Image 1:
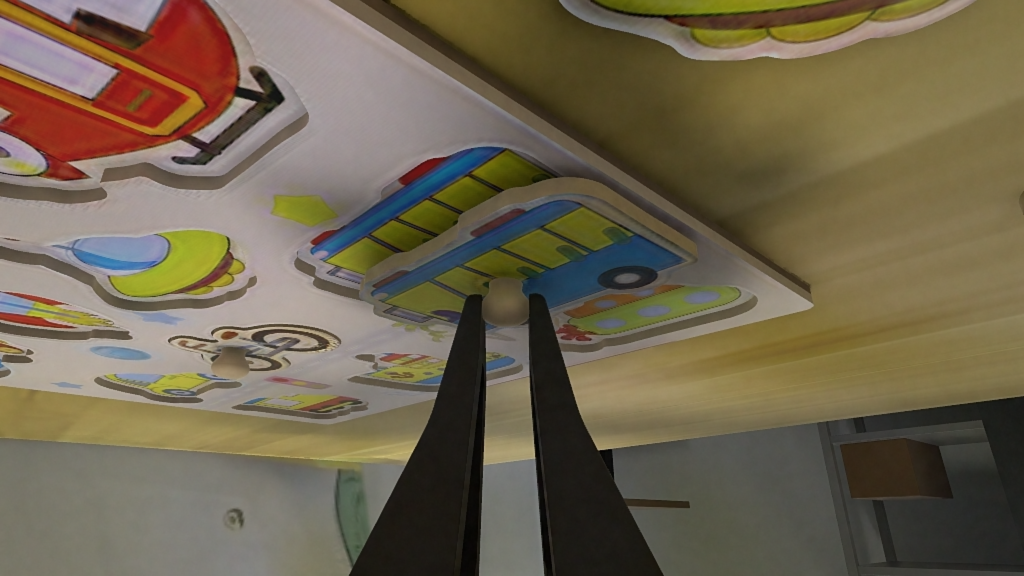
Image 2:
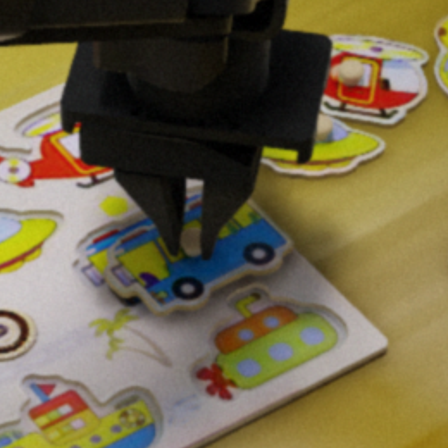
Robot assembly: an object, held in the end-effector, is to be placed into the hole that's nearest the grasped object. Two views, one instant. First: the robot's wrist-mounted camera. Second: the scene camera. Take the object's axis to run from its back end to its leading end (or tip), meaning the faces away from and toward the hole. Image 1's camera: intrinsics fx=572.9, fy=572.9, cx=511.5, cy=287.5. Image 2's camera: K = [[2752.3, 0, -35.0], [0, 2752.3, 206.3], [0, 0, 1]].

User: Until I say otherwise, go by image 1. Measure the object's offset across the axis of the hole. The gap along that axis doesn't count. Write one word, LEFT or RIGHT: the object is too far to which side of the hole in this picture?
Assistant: RIGHT
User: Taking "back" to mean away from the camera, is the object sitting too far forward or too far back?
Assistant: too far back
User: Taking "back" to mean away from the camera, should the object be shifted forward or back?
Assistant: forward
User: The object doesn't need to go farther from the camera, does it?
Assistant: No, it doesn't.
